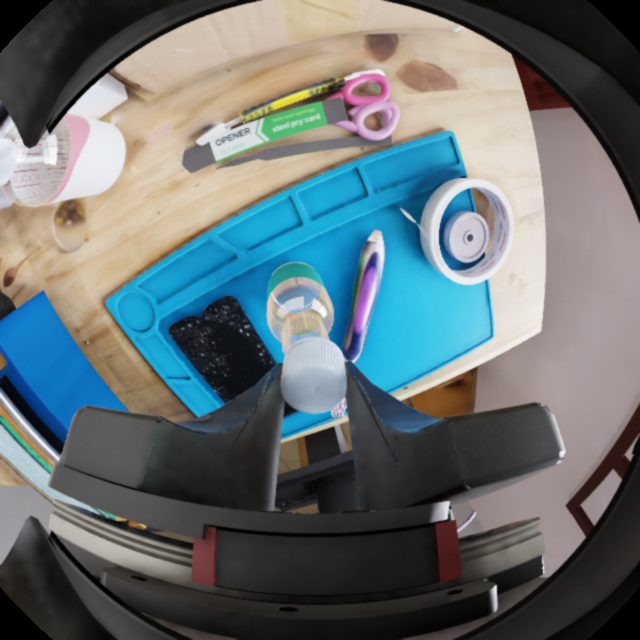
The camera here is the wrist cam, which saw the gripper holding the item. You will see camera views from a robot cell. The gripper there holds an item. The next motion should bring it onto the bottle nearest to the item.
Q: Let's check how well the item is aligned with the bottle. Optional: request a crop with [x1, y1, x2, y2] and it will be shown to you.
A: [250, 300, 370, 420]
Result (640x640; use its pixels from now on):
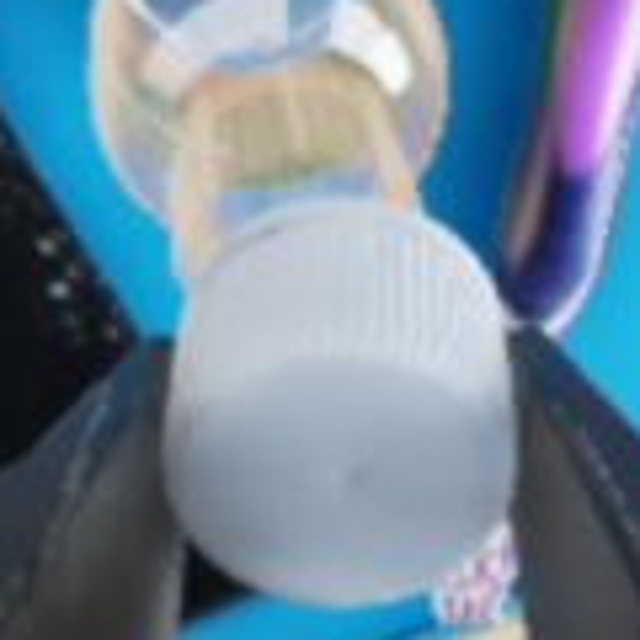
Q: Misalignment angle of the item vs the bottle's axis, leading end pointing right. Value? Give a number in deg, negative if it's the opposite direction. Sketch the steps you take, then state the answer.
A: Leading end at (341, 335)
20 mm back along its center line: (339, 462)
If it were straight, that would be at (370, 465)
The difference has a component of 30.5 px left
At about 11.33 px/mm, that's 30.5 / 11.33 = 2.7 mm
Its tail end leans asin(2.7 / 20) = 8° that way, so its leading end points right
Final answer: 8
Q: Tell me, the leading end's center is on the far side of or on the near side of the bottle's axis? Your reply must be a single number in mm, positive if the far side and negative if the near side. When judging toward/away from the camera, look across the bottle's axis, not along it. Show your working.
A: Leading end at (341, 335), bottle at (306, 265)
Gap along the axis ≈ 5.4 mm
Pushed straight on, it lands at (334, 304)
Its miss has a component of 44.6 px to the far side
Scale that way ≈ 8.17 px/mm
Offset = 44.6 / 8.17 = 5.5 mm
Final answer: 5.5
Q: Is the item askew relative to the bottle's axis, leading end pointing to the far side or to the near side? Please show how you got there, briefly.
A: If it were straight, the item would be seen about 36° from end-on
It's seen about 34° from end-on
Its tail end leans 36 - 34 = 2° to the near side, so its leading end points to the far side
Final answer: Far side
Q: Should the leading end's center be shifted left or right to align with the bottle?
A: Left
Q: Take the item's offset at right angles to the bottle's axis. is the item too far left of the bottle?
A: no
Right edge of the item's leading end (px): (500, 312)
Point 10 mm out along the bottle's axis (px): (318, 322)
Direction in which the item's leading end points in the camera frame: [-0.01, -0.43, 0.90]
